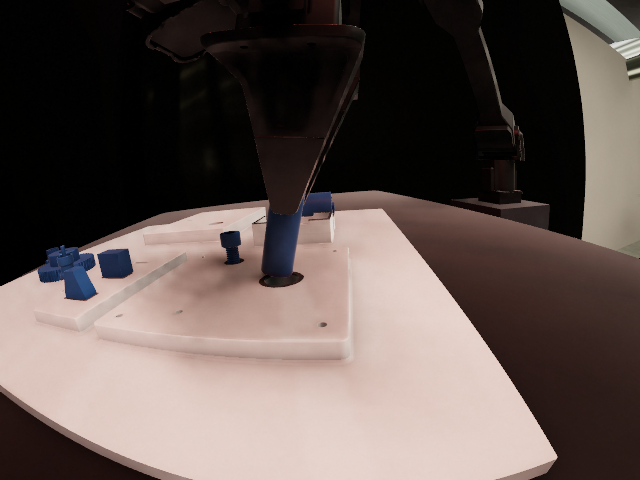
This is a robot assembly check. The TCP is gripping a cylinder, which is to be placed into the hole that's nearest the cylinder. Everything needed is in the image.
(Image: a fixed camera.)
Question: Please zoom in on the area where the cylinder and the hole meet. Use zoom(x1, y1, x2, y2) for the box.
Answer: zoom(220, 210, 340, 330)
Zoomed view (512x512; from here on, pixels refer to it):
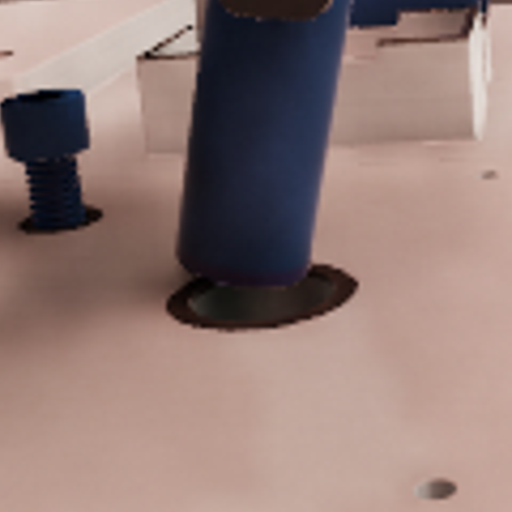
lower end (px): (241, 263)
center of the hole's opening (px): (262, 293)
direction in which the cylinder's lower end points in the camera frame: [-0.17, 0.95, 0.26]
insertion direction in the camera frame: [0.08, 0.97, 0.23]
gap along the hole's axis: 2.5 mm
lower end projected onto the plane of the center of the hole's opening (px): (244, 283)
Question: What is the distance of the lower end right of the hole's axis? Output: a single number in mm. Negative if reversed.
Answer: -2.0
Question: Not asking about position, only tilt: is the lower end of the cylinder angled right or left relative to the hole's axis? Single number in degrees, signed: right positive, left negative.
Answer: -14
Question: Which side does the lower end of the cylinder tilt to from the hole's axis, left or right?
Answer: left
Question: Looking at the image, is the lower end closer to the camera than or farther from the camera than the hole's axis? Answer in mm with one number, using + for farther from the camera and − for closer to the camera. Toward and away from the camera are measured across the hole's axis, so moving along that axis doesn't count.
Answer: +4.3
